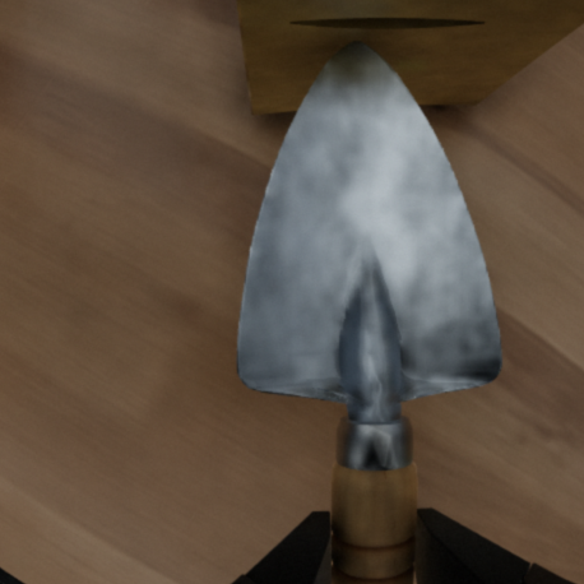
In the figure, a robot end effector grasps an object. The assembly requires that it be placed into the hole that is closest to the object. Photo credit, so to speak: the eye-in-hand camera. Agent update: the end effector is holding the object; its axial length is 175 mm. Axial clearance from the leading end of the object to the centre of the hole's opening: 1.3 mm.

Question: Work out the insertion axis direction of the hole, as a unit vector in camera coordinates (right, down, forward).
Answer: [-0.11, -0.96, -0.25]

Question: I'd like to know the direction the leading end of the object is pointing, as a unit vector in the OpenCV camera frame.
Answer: [-0.03, -0.99, -0.15]

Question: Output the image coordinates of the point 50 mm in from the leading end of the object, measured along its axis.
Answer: [368, 272]

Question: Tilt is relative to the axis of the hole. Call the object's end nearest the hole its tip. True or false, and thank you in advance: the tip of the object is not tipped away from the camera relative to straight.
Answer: False

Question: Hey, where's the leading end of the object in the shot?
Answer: [357, 41]

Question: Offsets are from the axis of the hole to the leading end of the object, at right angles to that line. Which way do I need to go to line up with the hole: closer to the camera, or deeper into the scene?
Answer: Closer to the camera.

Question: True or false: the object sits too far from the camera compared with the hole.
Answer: True

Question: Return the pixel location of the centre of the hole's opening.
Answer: [389, 23]

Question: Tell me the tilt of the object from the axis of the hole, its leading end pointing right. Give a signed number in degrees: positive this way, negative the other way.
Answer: 4

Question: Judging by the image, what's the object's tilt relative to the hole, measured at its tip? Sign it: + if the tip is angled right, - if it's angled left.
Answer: 4°

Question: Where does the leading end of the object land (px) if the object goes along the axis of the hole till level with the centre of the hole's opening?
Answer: [356, 35]

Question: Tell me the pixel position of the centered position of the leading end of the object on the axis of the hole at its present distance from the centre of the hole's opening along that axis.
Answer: [390, 28]
